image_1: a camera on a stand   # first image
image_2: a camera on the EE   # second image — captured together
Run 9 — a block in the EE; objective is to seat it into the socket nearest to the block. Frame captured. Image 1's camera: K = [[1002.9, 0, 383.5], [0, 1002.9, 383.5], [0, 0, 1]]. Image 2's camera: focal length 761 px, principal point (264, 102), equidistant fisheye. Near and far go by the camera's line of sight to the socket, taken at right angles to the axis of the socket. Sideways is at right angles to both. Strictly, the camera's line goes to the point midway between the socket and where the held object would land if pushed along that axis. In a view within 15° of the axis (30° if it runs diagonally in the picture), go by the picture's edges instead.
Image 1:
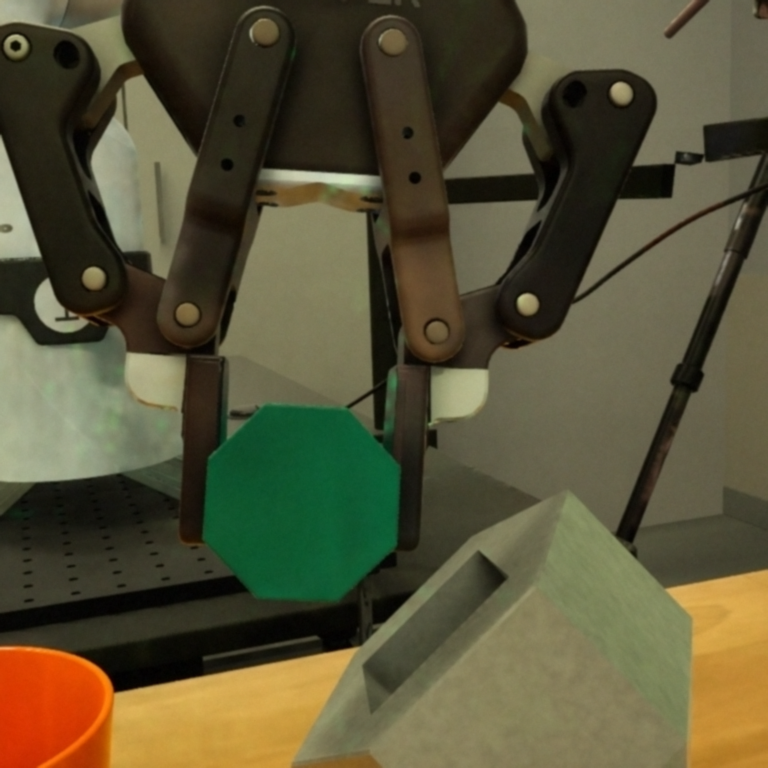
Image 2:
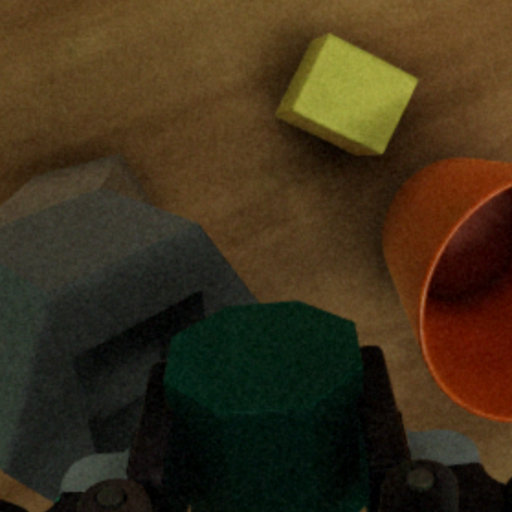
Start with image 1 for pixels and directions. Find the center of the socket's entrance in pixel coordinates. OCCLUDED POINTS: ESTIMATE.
(429, 624)
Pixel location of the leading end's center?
(361, 559)
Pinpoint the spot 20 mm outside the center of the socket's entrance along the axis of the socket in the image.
(366, 560)
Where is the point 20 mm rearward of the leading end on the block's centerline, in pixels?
(296, 490)
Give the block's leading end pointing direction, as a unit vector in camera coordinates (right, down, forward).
[0.68, 0.74, 0.04]
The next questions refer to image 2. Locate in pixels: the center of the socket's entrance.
(152, 389)
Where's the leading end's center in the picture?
(211, 391)
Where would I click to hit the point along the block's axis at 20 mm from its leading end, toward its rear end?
(277, 427)
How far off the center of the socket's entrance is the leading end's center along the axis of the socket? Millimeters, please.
22.4 mm
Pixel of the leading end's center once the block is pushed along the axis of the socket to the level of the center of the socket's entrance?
(146, 355)
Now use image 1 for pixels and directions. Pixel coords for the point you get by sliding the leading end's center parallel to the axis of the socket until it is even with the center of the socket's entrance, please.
(435, 635)
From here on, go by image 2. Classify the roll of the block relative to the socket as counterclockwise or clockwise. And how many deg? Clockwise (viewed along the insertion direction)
0.7° counterclockwise
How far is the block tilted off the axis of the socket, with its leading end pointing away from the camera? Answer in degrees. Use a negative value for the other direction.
1.6
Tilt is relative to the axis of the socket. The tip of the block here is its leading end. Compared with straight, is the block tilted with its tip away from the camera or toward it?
It's tilted with its tip away from the camera.
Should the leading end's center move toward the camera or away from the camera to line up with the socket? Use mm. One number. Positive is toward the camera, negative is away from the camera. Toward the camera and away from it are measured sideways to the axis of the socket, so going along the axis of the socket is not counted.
-8.2
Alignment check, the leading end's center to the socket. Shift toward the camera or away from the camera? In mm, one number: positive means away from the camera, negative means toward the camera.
8.2
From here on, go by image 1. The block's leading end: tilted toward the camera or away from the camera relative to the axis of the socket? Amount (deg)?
1.0° away
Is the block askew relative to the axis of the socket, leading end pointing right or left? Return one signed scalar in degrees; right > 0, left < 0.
-1.4
